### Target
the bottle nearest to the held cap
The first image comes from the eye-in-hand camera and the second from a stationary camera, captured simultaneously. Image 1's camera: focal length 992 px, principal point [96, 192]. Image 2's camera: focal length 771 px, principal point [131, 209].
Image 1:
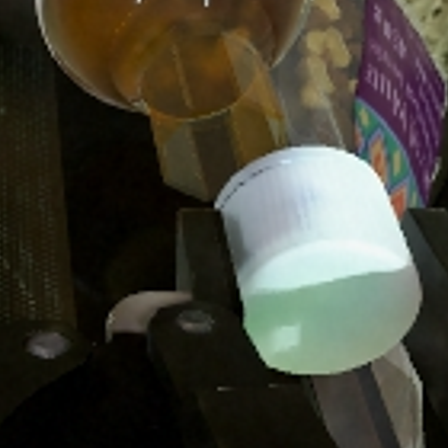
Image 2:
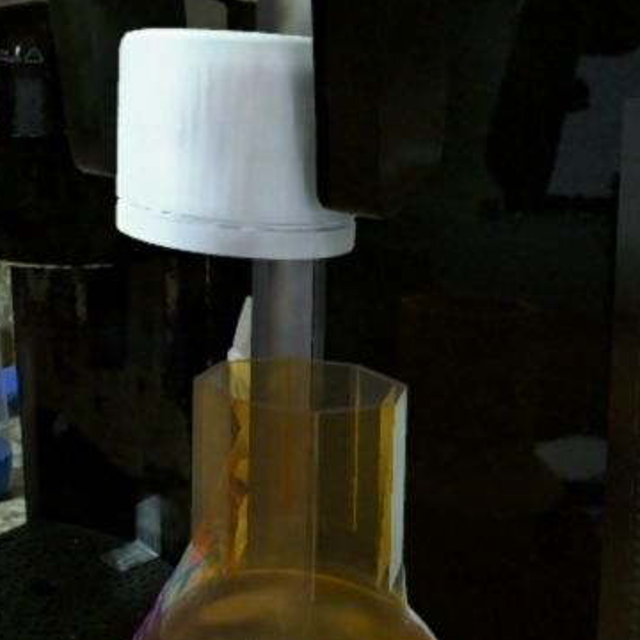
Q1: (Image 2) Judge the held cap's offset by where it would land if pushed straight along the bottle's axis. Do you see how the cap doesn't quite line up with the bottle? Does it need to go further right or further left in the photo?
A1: It needs to go further right.
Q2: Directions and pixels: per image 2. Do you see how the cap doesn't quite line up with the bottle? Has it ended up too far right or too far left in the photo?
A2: It's ended up too far left.
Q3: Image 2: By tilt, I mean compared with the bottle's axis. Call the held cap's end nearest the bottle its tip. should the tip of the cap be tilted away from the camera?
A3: no
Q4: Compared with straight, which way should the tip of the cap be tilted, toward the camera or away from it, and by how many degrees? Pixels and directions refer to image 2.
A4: Toward the camera, 6°
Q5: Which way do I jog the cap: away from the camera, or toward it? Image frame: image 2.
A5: toward
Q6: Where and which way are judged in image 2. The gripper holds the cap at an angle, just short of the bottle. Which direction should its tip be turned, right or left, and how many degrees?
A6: Right, 5 degrees
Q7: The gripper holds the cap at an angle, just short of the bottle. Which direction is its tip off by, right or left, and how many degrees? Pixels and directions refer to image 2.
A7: Left, 5 degrees
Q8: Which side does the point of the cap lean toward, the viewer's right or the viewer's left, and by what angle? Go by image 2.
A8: The viewer's left, 5°
